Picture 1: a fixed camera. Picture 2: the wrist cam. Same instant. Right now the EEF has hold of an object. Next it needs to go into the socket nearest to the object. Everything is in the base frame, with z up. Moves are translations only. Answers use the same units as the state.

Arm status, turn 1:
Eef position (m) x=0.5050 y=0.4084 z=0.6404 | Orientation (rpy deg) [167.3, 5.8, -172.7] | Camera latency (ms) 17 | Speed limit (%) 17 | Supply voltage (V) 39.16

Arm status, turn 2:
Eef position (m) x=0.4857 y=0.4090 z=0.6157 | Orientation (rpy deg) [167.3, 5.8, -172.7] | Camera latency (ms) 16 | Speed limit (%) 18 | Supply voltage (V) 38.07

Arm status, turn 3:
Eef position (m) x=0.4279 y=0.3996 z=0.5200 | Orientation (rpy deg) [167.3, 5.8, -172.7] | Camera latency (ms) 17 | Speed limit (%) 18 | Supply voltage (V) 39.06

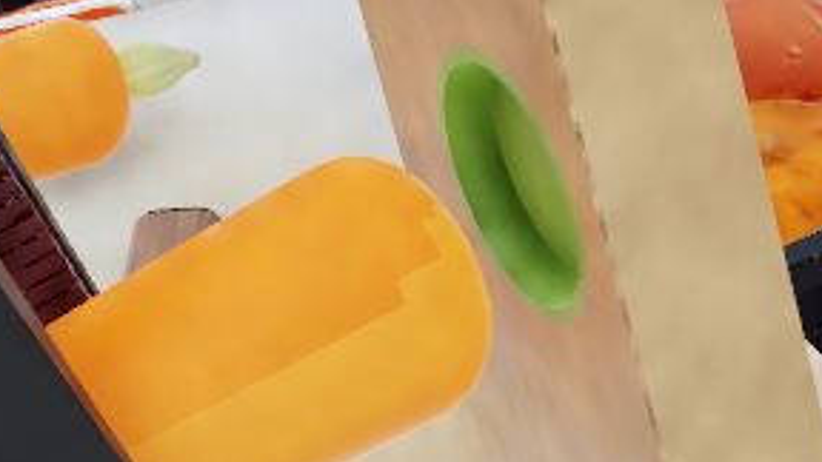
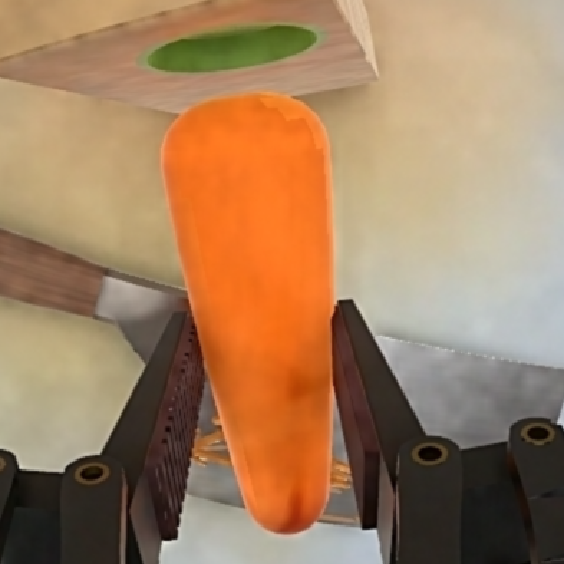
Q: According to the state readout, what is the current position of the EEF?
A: x=0.4279 y=0.3996 z=0.5200
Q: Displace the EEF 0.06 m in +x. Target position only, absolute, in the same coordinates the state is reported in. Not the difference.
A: x=0.4879 y=0.3996 z=0.5200
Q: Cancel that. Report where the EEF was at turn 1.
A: x=0.5050 y=0.4084 z=0.6404
